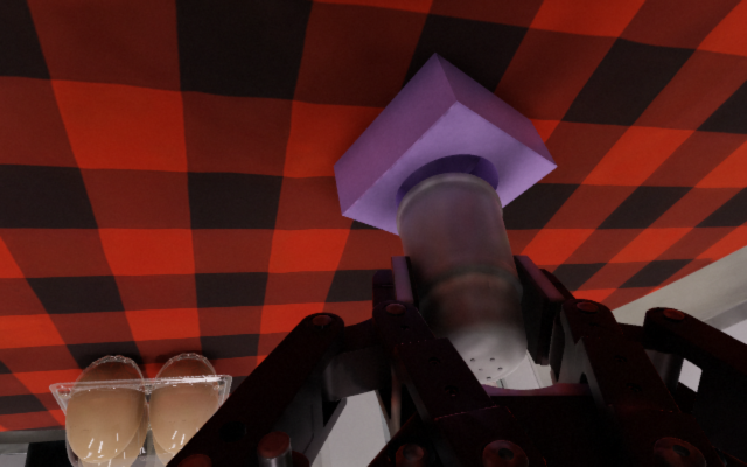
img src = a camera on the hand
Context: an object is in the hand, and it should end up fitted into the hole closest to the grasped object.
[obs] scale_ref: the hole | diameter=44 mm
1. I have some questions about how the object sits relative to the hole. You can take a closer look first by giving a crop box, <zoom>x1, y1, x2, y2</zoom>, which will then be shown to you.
<zoom>310, 47, 730, 467</zoom>
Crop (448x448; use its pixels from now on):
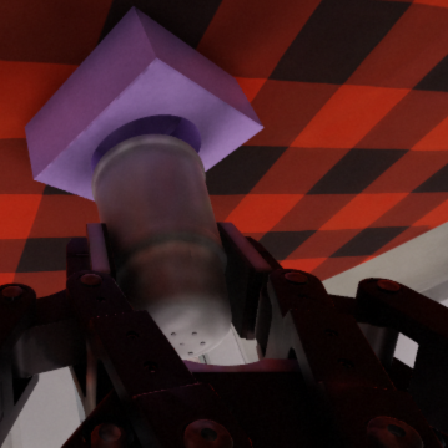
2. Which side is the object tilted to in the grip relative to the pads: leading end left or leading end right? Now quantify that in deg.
right, 0.3°
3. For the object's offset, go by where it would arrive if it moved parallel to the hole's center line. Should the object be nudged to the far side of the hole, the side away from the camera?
No
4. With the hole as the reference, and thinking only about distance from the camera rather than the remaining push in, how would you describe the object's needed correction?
Closer to the camera
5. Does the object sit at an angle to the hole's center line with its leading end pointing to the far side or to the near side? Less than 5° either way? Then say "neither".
far side
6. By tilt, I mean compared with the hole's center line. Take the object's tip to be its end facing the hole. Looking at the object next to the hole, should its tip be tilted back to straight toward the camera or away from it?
Its tip should be tilted back toward the camera.
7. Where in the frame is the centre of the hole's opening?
(145, 156)
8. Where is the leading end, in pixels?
(147, 180)
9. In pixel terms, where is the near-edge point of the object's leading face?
(132, 135)
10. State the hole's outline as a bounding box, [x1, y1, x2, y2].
[90, 114, 201, 191]
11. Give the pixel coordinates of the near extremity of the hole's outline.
(133, 120)
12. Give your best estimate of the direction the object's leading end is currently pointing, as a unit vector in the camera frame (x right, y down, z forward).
[-0.01, -0.64, 0.76]
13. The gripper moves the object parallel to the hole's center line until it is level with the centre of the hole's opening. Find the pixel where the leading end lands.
(141, 164)
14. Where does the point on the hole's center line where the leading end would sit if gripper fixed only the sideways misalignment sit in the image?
(151, 172)
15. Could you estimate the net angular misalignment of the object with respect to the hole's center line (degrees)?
16.3°
